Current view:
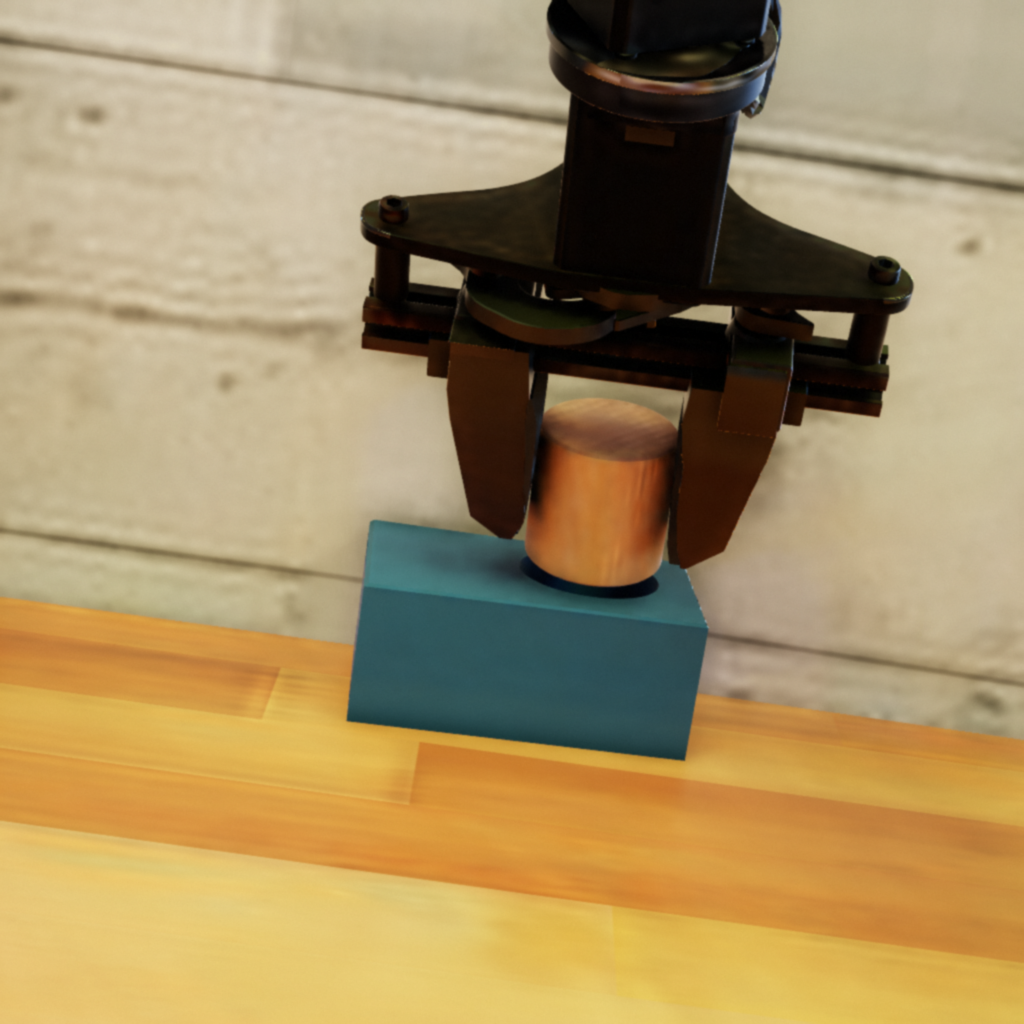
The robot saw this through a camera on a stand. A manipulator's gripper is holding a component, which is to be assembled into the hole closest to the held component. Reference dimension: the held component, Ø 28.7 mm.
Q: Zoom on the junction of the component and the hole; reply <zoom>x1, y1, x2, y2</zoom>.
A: <zoom>460, 400, 730, 670</zoom>
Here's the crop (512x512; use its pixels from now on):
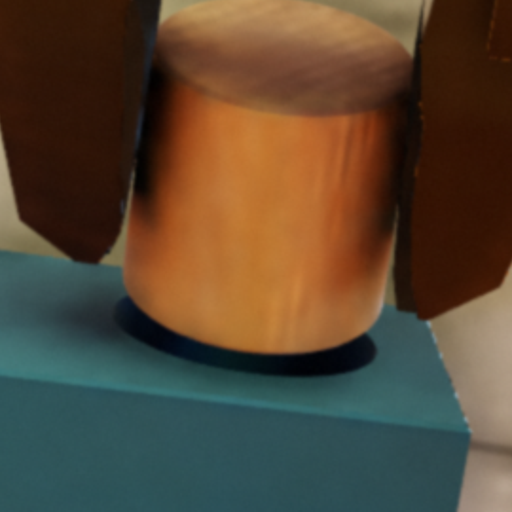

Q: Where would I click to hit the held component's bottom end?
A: (252, 290)

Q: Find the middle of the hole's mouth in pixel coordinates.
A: (244, 330)

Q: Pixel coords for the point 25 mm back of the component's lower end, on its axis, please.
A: (279, 86)

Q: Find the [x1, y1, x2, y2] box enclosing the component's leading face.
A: [122, 227, 381, 356]

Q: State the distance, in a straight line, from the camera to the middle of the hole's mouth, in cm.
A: 43.2 cm

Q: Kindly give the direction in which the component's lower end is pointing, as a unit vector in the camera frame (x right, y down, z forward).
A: [-0.10, 0.88, 0.47]

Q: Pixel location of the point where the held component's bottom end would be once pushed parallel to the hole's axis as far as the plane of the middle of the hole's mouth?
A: (244, 338)

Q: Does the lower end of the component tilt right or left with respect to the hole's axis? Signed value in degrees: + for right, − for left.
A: 1

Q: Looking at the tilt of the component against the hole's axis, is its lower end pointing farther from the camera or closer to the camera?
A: farther

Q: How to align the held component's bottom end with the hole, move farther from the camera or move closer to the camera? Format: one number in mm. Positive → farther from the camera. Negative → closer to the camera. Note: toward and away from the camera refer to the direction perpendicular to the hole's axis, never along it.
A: 2.9

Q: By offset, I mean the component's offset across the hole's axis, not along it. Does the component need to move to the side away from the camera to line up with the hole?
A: Yes
